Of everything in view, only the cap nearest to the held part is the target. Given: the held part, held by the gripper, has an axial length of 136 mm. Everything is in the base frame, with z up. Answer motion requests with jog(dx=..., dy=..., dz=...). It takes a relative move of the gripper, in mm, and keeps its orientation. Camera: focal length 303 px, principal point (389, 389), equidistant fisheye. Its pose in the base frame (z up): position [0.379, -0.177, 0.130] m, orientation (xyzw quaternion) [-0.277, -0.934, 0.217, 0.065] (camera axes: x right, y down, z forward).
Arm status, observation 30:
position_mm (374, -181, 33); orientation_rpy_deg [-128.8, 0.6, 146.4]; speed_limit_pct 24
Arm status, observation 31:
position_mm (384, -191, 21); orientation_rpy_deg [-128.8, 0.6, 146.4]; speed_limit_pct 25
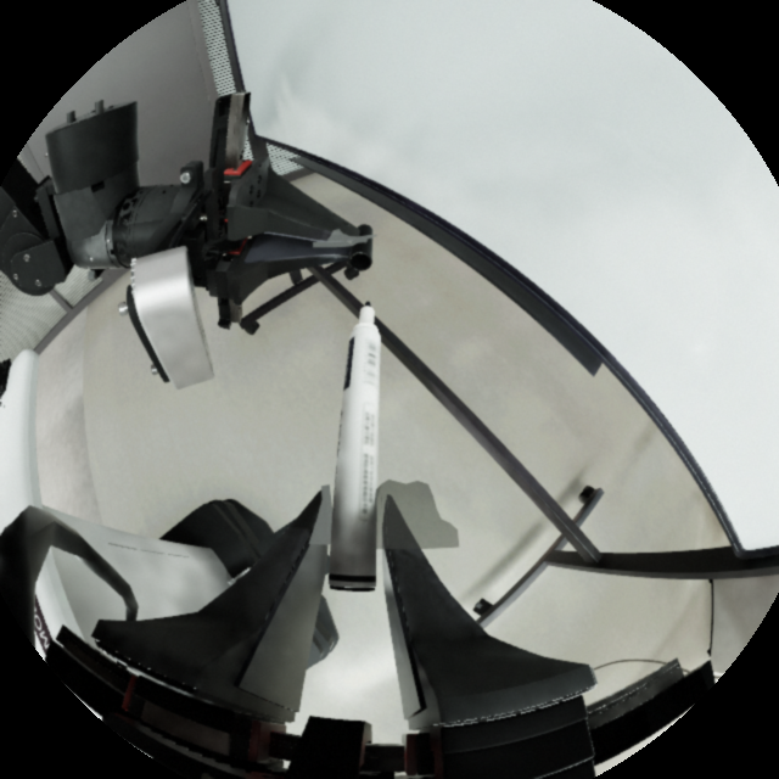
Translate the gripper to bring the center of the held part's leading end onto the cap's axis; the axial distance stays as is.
jog(dx=5, dy=-4, dz=8)
